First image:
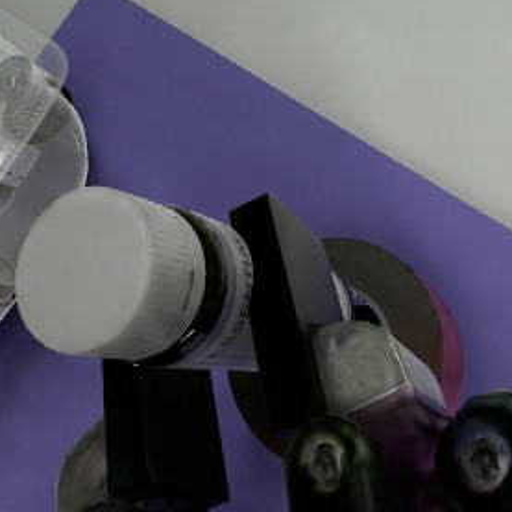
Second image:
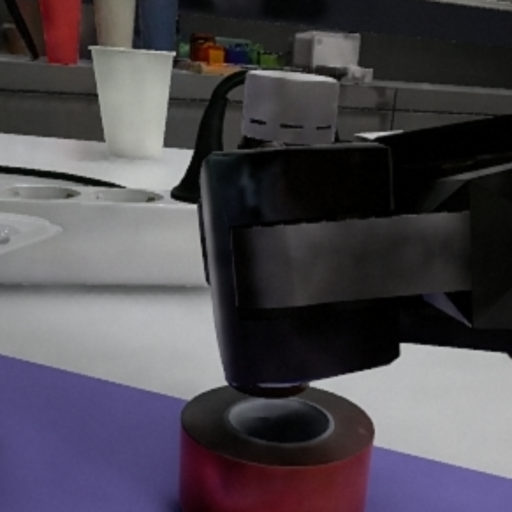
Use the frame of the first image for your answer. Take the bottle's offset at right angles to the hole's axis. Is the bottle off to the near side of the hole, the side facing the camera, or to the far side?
far
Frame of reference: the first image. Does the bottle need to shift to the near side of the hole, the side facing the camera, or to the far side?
near
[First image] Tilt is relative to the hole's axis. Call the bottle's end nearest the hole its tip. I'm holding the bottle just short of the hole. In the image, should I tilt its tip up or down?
Down
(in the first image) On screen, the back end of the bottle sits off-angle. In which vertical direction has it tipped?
Down
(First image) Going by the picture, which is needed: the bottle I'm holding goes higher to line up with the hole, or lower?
lower
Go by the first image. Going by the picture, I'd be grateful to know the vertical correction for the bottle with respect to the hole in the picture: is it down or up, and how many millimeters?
Down, 5.6 mm
